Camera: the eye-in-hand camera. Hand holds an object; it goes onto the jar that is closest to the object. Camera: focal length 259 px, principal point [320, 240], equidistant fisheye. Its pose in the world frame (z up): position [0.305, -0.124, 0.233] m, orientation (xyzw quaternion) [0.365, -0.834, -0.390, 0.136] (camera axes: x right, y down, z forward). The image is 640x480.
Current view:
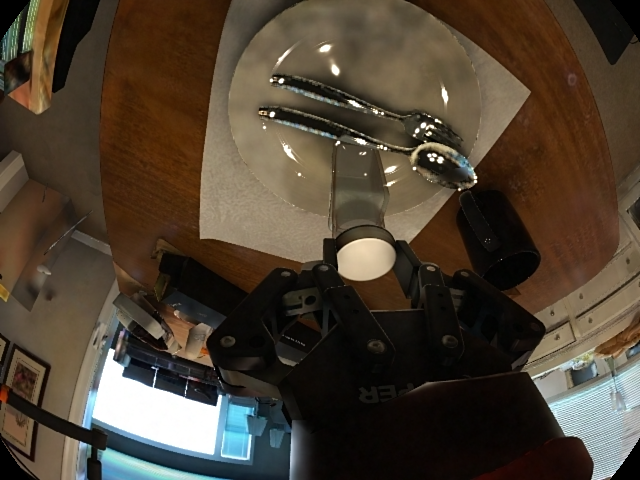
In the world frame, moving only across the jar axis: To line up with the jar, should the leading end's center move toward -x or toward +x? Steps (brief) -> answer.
Move to the right ≈ -2.4 mm, along [-0.57, -0.82, 0.00]
Move away from the viewer ≈ -3.2 mm, along [-0.82, 0.57, 0.00]
x: -2.4 × -0.57 + -3.2 × -0.82 = 4.0 mm
Answer: +x
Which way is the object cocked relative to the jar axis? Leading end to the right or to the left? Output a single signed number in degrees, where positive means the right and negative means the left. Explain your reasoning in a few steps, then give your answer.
Leading end at [363, 249]
10 mm back along its center line: [365, 260]
If it were straight, that would be at [364, 261]
The difference has a component of 1.3 px to the right
At about 1.54 px/mm, that's 1.3 / 1.54 = 0.8 mm
Its rear end leans asin(0.8 / 10) = 5° that way, so its leading end points to the left
Answer: -5
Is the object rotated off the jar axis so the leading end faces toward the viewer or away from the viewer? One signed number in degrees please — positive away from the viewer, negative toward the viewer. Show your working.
If it were straight, the object would be seen about 51° from end-on
It's seen about 46° from end-on
Its rear end leans 51 - 46 = 5° toward the viewer, so its leading end points away from the viewer
Answer: 5
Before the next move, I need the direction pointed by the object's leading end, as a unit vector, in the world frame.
[-0.03, 0.12, -0.99]
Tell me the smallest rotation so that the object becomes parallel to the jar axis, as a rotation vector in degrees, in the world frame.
[-7, -2, 0]
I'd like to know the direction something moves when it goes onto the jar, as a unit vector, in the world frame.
[0.00, 0.00, -1.00]
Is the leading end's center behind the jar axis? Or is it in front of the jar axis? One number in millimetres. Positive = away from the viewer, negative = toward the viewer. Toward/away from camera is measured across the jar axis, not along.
3.2
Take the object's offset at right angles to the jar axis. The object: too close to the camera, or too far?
Too far
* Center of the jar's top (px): [359, 236]
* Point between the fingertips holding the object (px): [363, 251]
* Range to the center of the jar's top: 17.9 cm
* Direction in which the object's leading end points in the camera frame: [-0.01, -0.68, 0.73]
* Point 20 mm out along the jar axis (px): [360, 259]
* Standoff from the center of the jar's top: 9.1 mm
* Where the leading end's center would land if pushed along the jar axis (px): [362, 239]
